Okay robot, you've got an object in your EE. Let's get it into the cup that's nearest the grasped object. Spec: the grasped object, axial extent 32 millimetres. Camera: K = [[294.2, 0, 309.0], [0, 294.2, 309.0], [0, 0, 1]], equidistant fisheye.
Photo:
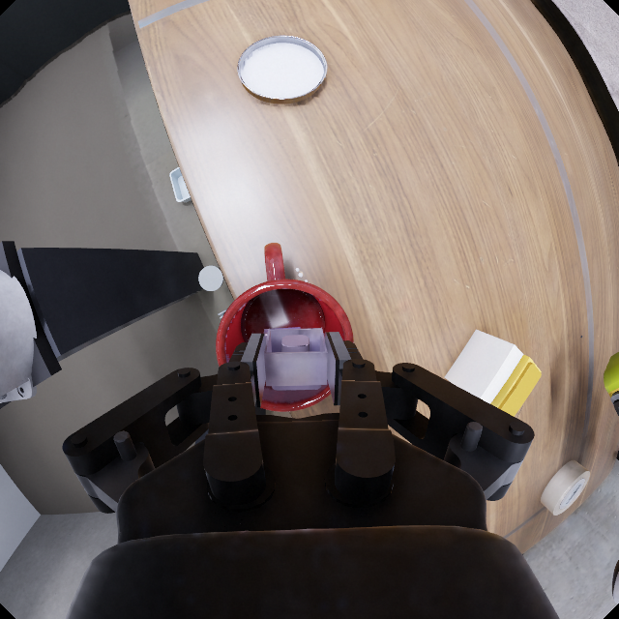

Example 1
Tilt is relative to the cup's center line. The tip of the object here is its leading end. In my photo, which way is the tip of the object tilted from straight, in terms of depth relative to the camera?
Toward the camera
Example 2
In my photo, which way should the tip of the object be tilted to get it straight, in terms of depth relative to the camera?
Away from the camera
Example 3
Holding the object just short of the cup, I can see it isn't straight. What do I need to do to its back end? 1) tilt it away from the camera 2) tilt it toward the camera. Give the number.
2
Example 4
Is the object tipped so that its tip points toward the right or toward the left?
Its tip points toward the right.
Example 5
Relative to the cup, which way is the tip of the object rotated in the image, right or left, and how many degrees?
Right, 4 degrees
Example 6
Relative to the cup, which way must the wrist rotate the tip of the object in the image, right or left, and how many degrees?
Left, 4 degrees
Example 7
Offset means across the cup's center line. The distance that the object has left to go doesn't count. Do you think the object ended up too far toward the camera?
Yes
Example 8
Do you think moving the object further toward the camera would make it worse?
Yes
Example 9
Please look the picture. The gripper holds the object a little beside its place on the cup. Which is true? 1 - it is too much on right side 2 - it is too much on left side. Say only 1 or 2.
1
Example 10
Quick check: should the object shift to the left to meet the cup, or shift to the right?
It should shift to the left.
